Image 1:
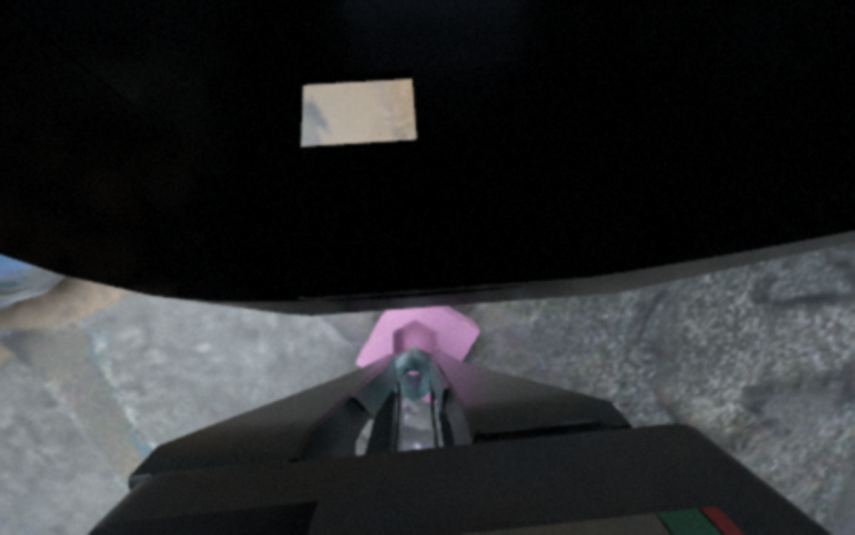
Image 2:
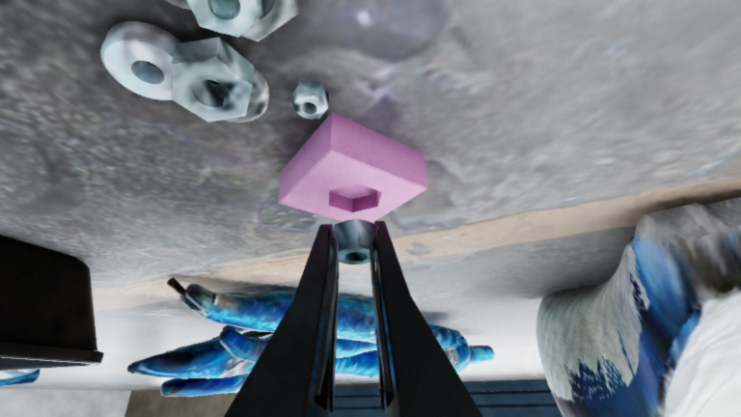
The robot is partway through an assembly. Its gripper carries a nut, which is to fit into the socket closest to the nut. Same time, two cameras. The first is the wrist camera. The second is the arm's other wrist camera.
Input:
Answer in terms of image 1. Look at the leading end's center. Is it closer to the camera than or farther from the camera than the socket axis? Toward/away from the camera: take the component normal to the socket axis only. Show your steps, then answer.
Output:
Image 1: leading end at (413, 365), socket at (414, 344)
Image 2: leading end at (355, 229), socket at (354, 198)
Let g be the gap along the axis, d the offset away from image 1's camera, and s the offset to the right in image 1
s ≈ -0.1 mm
In image 1 it looks 8.4 mm out along the axis: 0.37 g + 0.93 d = 8.4
In image 2 it looks 11.1 mm out along the axis: 0.87 g - 0.49 d - 0.04 s = 11.1
Solving: g = 14.6 mm, d = 3.2 mm
=> farther

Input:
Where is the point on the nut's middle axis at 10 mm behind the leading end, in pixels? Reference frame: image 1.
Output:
(413, 379)

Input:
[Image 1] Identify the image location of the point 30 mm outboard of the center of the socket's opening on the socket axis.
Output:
(413, 377)

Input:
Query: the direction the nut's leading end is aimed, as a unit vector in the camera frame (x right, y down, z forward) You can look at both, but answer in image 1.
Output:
[-0.03, -0.16, 0.99]

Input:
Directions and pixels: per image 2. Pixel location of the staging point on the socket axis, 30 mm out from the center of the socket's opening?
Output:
(354, 272)

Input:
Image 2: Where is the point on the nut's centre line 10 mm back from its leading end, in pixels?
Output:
(356, 254)

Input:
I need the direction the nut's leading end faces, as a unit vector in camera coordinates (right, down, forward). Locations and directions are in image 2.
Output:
[-0.04, -0.86, 0.51]

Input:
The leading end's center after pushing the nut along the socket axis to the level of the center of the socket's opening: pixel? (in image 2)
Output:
(355, 194)

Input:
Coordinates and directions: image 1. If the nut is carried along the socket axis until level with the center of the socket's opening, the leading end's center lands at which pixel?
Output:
(414, 351)
